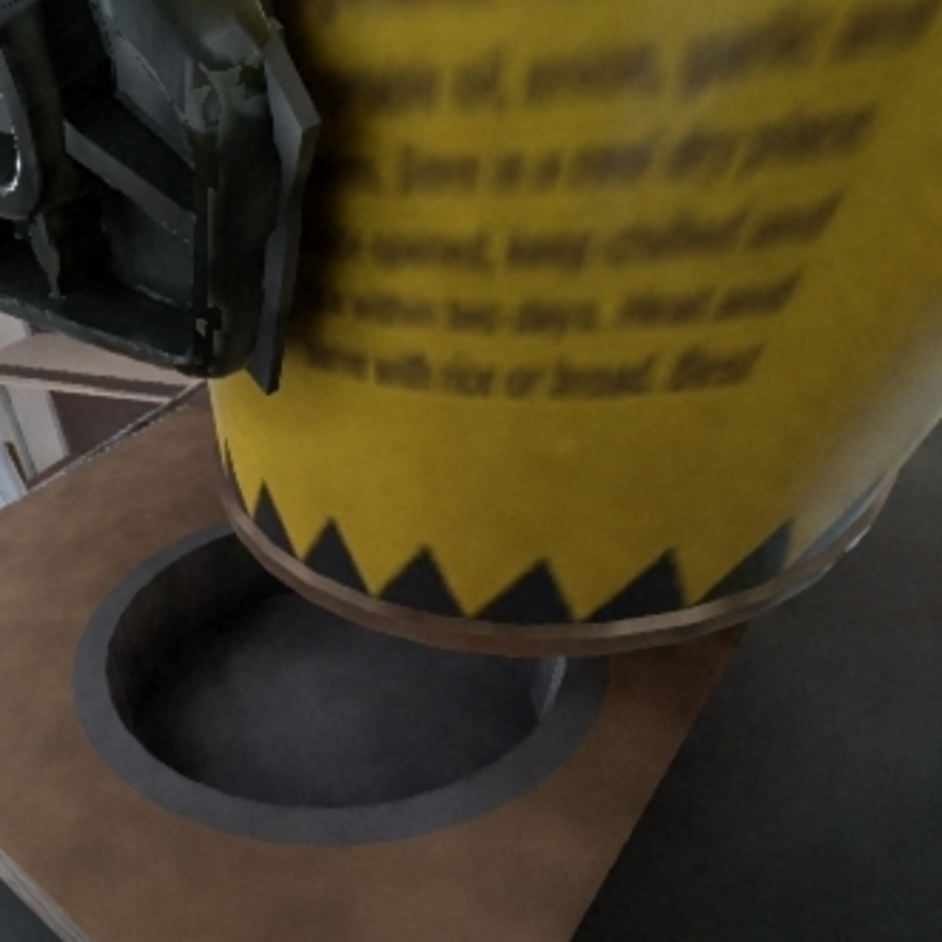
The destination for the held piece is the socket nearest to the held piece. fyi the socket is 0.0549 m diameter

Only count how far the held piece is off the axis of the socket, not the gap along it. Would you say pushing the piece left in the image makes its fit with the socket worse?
No

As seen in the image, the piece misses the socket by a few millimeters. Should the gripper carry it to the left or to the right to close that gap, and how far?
To the left, 17.5 mm

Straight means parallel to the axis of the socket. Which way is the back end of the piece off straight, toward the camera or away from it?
Toward the camera, by 10°.

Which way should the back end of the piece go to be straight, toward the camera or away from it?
Away from the camera, by 10°.

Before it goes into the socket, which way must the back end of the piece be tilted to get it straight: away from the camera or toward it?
The back end must be tilted 10° away from the camera.
